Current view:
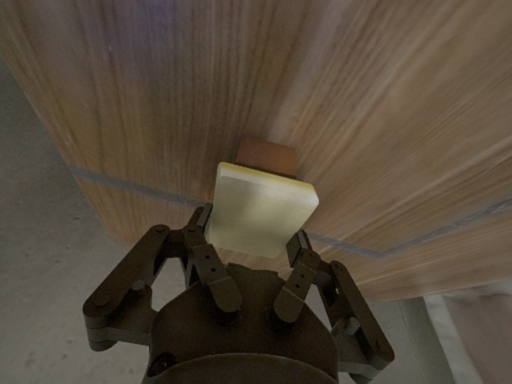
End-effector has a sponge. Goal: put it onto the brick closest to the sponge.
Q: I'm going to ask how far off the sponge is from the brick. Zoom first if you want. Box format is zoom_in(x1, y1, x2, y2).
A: zoom_in(170, 110, 340, 280)
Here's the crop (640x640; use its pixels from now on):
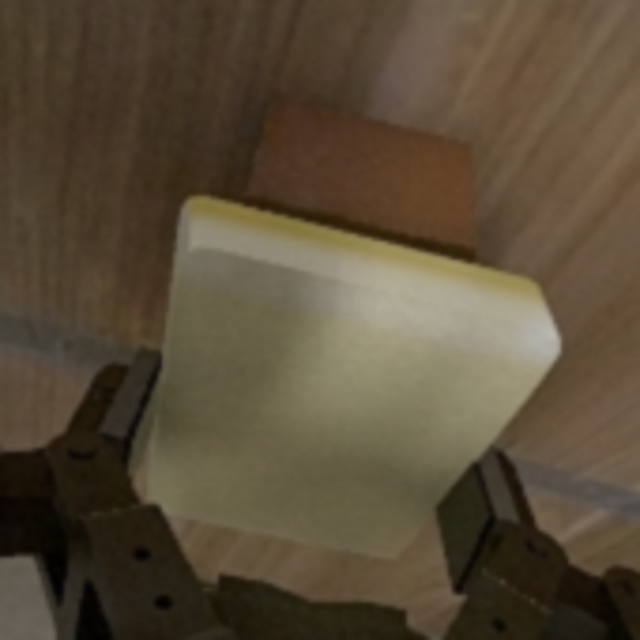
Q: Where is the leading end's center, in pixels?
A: [310, 384]
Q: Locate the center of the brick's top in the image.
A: [314, 355]
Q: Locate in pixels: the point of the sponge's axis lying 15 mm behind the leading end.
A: [303, 436]
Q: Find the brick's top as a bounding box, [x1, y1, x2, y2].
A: [201, 191, 481, 461]
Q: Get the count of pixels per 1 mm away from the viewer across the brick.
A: 2.2
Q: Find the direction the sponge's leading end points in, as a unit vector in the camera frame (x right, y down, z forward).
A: [0.10, -0.73, 0.68]
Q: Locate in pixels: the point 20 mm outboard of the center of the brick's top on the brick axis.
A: [305, 419]
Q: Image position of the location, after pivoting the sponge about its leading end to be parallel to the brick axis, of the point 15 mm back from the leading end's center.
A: [302, 437]
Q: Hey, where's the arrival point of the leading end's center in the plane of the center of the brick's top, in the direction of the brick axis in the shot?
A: [317, 335]
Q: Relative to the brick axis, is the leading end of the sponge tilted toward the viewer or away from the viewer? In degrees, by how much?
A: away, 3°
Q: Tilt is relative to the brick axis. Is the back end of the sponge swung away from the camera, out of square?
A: No
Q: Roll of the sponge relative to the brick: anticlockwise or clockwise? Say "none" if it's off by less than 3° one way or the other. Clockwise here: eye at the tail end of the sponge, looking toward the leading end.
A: none
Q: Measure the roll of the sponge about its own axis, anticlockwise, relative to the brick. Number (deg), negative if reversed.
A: -1
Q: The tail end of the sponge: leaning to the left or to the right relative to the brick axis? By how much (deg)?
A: 0°
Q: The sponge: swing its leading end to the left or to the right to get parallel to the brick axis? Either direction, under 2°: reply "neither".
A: neither
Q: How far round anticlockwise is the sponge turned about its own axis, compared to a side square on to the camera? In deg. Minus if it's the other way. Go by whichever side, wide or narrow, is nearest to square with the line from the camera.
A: -9
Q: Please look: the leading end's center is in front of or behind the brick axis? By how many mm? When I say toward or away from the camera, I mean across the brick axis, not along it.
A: in front, 9 mm
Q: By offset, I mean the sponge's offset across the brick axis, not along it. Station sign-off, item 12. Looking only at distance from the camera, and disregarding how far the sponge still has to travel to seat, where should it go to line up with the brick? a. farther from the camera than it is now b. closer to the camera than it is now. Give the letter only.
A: a
